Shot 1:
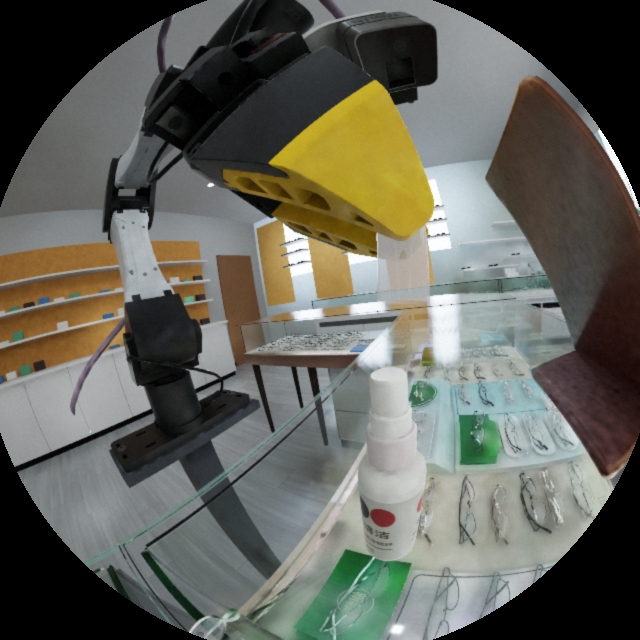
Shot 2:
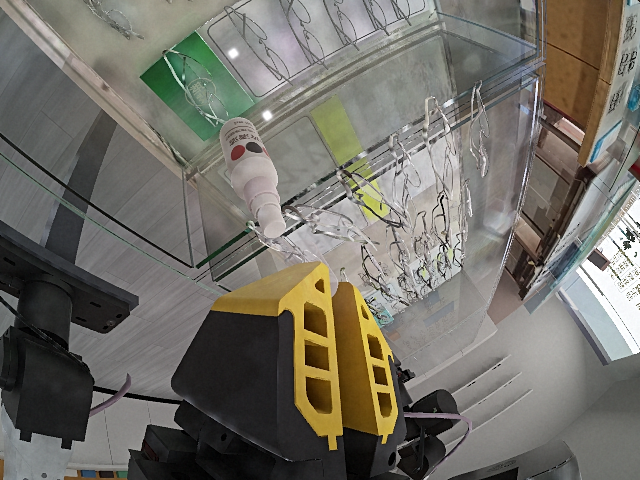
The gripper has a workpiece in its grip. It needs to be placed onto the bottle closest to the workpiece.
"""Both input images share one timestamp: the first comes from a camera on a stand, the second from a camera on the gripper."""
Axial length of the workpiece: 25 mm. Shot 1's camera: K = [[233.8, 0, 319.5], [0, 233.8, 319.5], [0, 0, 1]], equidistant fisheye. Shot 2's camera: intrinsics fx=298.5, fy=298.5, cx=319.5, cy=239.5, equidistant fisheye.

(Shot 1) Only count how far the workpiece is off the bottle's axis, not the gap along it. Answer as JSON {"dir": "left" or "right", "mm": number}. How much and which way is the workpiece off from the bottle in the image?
{"dir": "right", "mm": 7.1}
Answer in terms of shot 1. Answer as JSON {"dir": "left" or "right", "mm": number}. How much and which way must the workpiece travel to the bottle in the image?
{"dir": "left", "mm": 7.1}
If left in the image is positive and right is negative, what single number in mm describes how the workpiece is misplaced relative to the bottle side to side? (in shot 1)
-7.1 mm
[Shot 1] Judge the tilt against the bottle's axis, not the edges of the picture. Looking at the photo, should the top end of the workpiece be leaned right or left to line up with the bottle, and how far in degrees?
Left, 8.1°
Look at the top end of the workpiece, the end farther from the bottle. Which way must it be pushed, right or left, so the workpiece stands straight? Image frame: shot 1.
Left
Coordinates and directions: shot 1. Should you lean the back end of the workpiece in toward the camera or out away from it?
toward
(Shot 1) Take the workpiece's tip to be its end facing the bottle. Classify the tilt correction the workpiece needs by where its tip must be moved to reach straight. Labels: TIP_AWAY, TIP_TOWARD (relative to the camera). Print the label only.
TIP_AWAY
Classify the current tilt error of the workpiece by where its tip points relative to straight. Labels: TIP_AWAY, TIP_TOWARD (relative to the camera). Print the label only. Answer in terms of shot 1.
TIP_TOWARD
